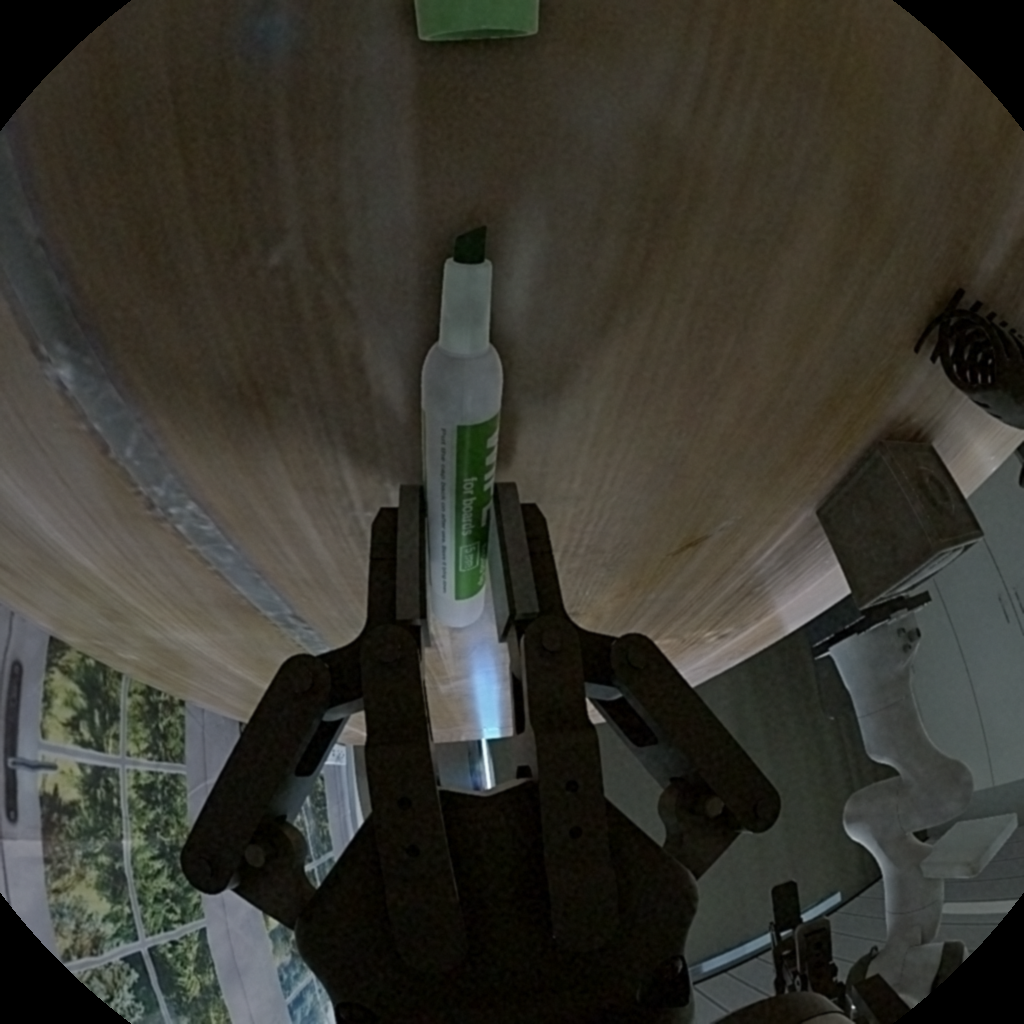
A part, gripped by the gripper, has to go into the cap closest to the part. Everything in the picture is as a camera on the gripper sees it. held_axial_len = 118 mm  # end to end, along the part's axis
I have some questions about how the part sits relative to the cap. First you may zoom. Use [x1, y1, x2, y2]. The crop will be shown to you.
[270, 0, 830, 560]
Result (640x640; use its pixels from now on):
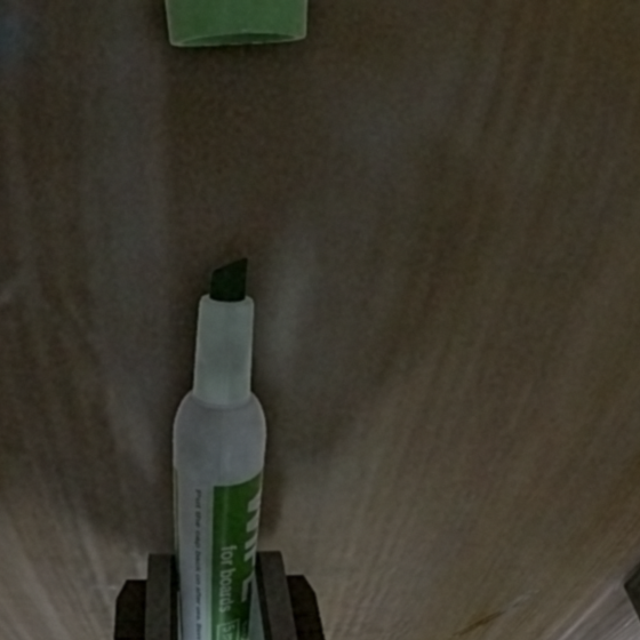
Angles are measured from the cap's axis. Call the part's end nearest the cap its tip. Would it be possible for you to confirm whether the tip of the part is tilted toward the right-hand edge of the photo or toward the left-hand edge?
It is tilted toward the right-hand edge.
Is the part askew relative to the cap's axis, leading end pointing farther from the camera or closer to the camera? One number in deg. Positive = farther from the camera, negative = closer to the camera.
8
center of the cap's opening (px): (238, 38)
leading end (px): (236, 256)
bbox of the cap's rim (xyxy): [179, 32, 296, 45]
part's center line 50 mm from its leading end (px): (221, 516)
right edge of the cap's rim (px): (296, 37)
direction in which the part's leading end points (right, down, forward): [0.10, -0.67, -0.74]
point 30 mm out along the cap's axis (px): (248, 246)
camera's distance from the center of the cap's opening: 7.1 cm
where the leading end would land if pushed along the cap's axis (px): (223, 41)
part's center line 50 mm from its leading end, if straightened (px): (253, 493)
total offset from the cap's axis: 2.8 mm
